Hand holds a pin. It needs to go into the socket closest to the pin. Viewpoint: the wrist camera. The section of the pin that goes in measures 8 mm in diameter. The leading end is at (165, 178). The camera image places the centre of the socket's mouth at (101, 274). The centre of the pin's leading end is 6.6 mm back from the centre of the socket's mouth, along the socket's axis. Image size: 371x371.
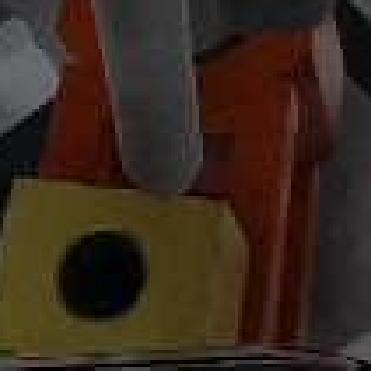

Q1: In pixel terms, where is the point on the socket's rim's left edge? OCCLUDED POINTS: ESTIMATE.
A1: (59, 276)
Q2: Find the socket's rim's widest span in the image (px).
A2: 90 px
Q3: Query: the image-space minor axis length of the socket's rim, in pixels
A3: 81 px
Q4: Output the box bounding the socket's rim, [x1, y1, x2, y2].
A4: [59, 231, 143, 318]
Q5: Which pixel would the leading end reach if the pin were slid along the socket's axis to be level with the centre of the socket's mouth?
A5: (178, 200)
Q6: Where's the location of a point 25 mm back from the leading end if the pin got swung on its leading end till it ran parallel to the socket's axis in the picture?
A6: (107, 74)
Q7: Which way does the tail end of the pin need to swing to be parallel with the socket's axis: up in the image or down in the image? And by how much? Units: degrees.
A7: down, 11°
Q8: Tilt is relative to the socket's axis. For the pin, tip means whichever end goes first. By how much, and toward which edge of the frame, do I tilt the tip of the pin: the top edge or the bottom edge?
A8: 11° toward the top edge
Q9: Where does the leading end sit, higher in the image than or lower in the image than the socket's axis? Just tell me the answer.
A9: higher
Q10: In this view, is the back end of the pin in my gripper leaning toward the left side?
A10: No
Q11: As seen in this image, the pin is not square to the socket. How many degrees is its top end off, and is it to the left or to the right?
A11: 7 degrees, to the right
